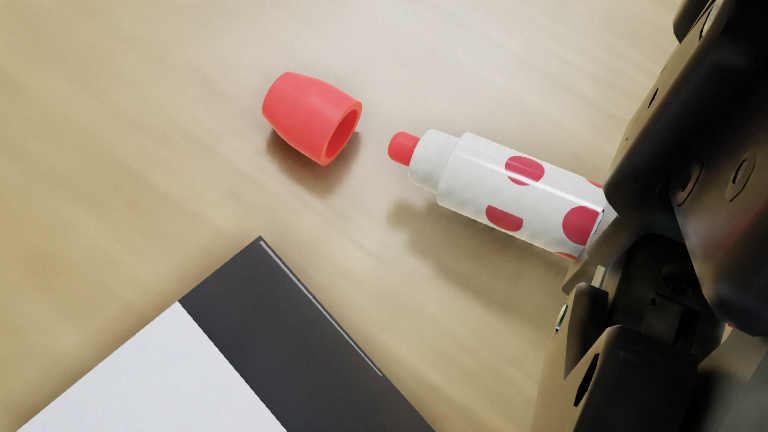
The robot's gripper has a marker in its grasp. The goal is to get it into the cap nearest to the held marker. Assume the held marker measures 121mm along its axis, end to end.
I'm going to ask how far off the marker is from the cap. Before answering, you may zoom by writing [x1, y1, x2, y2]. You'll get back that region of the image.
[220, 0, 570, 350]
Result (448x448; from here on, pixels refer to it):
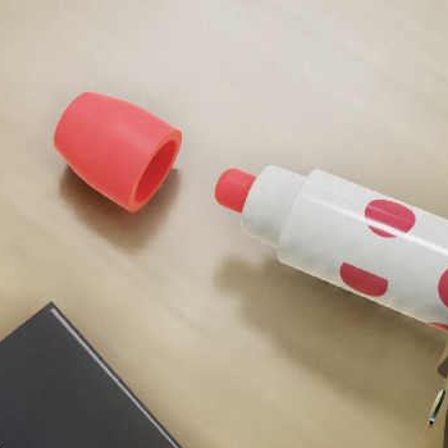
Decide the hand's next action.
Tilt the marker's tail end 9° toward the bottom of the picture and 6° away from the viewer, pivoting on its leading end. Shift the marker 4.2 mm toward the bottom of the picture and 7.5 mm away from the viewer. Then guide it straight in.
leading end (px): [219, 183]
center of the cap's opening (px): [155, 171]
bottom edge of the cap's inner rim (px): [136, 202]
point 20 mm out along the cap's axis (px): [247, 228]
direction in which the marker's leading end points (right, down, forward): [-0.88, -0.38, 0.27]
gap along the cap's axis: 13.0 mm
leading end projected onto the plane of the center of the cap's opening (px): [158, 145]
